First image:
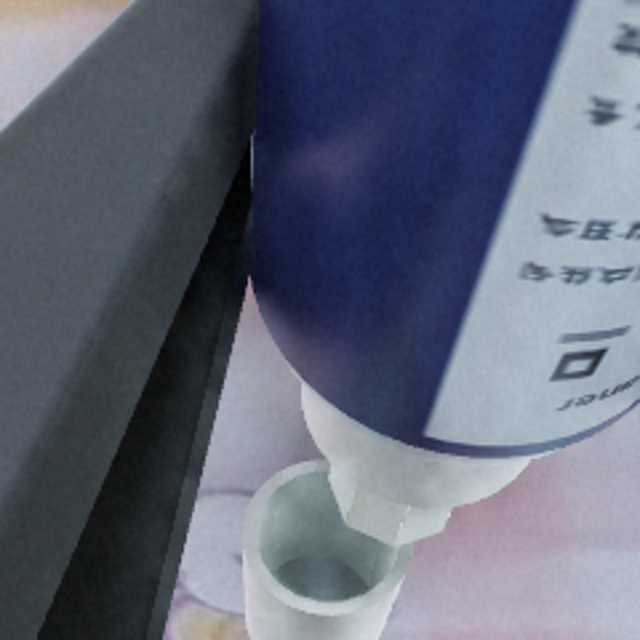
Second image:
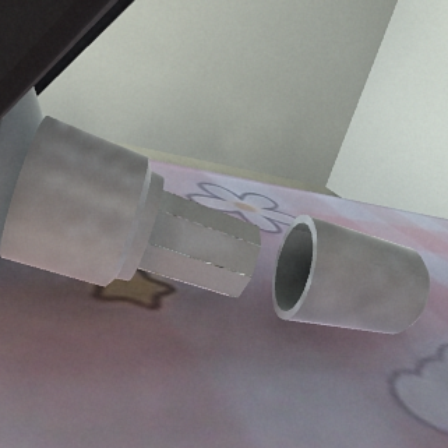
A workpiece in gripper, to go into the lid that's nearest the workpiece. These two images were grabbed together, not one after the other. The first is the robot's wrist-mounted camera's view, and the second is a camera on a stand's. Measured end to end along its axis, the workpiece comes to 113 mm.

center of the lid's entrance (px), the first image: (328, 533)
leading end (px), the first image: (395, 482)
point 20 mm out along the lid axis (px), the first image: (345, 436)
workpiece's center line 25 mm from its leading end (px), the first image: (432, 371)
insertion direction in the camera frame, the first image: [-0.12, 0.60, 0.79]
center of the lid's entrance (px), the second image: (292, 266)
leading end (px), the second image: (244, 262)
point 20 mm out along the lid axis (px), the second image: (174, 240)
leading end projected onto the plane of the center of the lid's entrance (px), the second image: (277, 269)
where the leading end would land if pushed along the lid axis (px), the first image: (387, 511)
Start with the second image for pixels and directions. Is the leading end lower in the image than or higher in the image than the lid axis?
lower
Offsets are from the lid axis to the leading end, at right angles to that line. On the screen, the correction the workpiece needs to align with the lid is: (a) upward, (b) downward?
(a) upward
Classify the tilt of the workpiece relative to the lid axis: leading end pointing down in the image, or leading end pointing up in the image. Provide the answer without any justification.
down
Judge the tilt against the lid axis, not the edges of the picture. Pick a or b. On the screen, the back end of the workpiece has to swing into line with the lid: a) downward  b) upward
a
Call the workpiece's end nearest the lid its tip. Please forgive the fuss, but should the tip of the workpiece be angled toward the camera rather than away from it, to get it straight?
Yes
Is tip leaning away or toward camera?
away
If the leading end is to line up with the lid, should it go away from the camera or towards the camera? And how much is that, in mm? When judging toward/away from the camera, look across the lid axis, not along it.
7.0 mm towards
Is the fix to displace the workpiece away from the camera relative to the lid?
No
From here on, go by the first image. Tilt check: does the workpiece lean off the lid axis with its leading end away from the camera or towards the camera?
away
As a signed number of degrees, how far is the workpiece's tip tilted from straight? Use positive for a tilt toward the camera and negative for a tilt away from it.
-7°
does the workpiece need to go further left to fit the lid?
yes
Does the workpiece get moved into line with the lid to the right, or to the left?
left
